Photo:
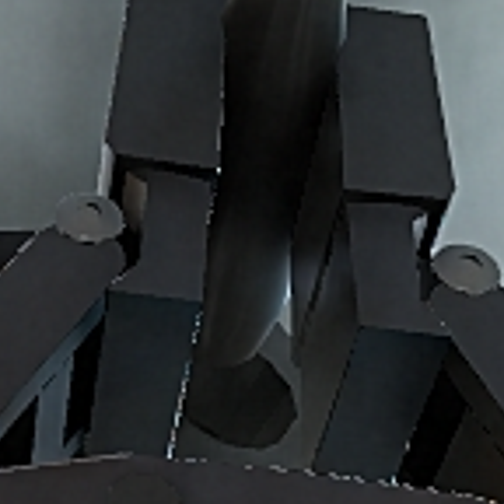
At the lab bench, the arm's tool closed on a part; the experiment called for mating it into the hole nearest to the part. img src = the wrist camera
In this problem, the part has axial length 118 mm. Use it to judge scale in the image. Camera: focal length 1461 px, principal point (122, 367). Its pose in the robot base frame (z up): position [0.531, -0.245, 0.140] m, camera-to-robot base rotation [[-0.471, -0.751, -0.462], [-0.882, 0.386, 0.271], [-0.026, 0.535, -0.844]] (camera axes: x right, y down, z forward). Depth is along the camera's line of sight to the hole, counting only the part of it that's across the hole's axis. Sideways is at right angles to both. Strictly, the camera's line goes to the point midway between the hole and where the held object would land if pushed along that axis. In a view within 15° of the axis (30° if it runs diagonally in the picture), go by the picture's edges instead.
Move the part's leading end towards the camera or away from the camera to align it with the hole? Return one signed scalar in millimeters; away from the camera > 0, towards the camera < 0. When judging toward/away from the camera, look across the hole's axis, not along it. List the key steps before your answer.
Leading end at (213, 342), hole at (230, 391)
Gap along the axis ≈ 0.7 mm
Pushed straight in, it lands at (210, 348)
Its miss has a component of 25.2 px away from the camera
Scale that way ≈ 7.46 px/mm
Offset = 25.2 / 7.46 = 3.4 mm
=> -3.4
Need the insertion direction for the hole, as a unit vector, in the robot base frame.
[-0.62, 0.75, -0.23]
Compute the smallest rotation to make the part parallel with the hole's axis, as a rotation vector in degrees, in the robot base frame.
[2, -3, -14]
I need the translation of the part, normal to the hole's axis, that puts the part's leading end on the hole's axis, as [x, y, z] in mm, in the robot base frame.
[-2.4, -0.7, 4.2]
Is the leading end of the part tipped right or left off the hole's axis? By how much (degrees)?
14° right
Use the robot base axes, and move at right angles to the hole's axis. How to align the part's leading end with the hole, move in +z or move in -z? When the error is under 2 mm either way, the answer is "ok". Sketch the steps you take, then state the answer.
Move right ≈ 3.5 mm, along [-0.77, -0.55, 0.31]
Move away from the camera ≈ -3.4 mm, along [-0.11, -0.37, -0.92]
z: 3.5 × 0.31 + -3.4 × -0.92 = 4.2 mm
=> +z
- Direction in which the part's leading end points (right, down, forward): [-0.11, 0.70, 0.71]
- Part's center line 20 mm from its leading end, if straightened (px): (315, 180)
